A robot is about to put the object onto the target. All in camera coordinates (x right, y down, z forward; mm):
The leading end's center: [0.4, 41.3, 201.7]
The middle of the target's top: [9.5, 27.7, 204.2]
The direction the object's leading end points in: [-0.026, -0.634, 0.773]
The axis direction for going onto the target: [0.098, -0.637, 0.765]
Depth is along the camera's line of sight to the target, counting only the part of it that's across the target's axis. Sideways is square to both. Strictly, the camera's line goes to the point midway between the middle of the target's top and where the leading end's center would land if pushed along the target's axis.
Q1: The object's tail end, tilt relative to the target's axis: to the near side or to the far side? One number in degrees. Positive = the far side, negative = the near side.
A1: -0.8
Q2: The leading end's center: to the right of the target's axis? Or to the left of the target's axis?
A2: Left
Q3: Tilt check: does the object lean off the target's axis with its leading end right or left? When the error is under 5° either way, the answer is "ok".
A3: Left
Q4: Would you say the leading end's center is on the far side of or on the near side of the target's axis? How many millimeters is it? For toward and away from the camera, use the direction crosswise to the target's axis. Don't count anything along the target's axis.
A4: Far side, 9.3 mm
